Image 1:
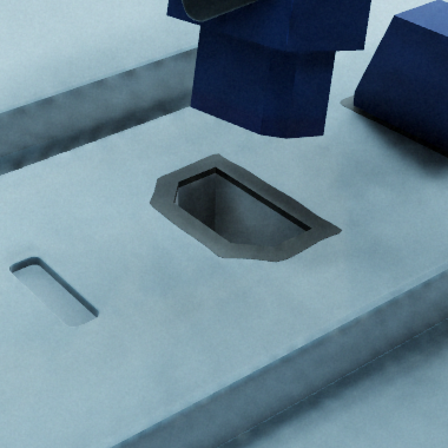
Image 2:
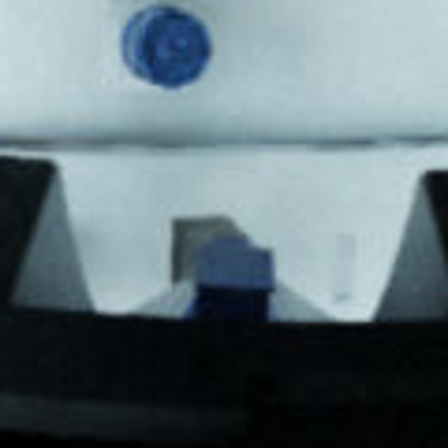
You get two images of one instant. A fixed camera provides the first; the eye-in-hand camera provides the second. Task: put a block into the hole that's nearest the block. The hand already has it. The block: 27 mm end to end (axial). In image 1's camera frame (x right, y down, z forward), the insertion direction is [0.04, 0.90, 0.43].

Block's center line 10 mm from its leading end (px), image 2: (232,301)

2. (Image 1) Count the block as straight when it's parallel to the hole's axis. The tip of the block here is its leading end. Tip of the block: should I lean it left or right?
Right.
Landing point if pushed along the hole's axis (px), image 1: (246,223)

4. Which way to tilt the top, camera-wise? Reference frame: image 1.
Toward the camera.

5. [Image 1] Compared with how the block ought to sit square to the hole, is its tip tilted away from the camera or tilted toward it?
Toward it
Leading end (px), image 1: (249,119)
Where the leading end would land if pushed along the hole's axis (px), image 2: (214,257)
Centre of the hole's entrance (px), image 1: (231,208)

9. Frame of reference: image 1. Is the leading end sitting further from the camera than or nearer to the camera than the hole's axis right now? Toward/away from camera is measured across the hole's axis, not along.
Nearer

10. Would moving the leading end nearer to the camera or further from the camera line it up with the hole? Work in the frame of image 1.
Further
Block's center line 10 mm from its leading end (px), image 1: (260,36)
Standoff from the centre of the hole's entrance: 0.015 m
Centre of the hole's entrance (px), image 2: (210,274)
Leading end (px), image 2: (233,278)
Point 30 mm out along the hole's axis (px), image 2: (253,324)

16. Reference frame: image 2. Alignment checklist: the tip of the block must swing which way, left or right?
left

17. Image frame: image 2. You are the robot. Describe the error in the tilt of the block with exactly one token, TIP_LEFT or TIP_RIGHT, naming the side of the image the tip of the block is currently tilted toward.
TIP_RIGHT
